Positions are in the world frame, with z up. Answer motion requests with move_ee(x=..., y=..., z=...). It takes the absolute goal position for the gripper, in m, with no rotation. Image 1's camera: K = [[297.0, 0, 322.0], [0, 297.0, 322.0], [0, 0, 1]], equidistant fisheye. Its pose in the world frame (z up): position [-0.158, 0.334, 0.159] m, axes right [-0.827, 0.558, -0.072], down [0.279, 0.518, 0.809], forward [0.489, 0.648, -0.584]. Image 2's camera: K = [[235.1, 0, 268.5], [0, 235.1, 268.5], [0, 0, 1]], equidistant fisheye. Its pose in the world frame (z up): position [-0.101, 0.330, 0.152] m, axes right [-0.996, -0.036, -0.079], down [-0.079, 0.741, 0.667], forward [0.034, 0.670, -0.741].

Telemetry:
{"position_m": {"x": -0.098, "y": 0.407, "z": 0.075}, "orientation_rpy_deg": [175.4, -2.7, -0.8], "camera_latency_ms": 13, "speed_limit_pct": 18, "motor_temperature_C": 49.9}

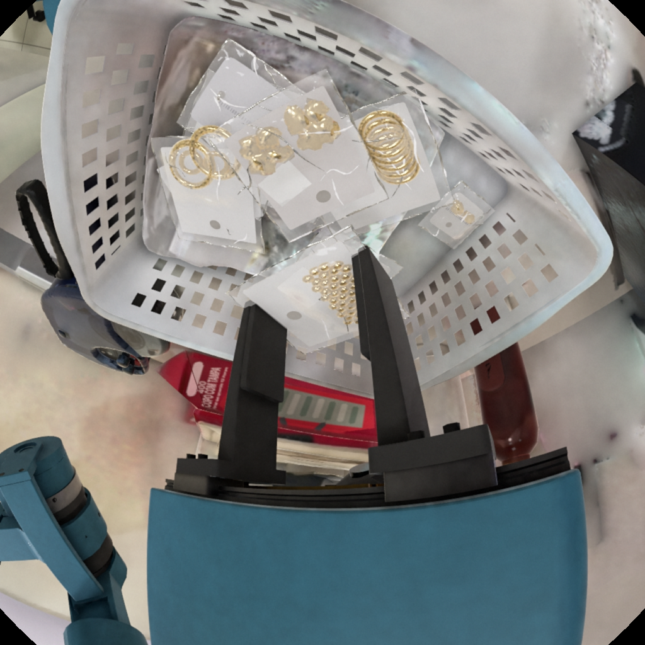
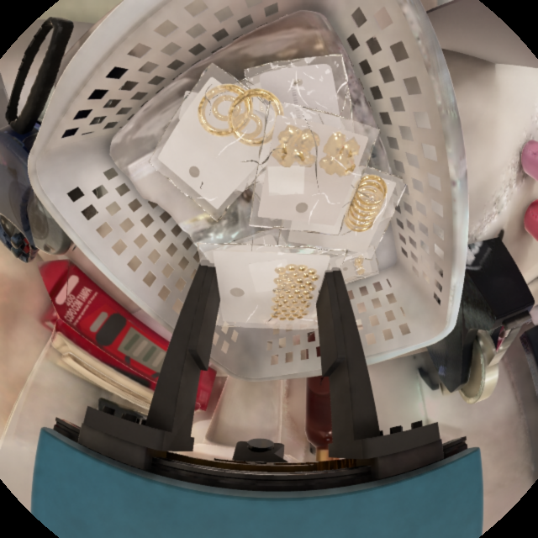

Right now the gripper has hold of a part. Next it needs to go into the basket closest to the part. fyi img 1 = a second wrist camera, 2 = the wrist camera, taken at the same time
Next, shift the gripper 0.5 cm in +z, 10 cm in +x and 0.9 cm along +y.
move_ee(x=0.002, y=0.416, z=0.080)
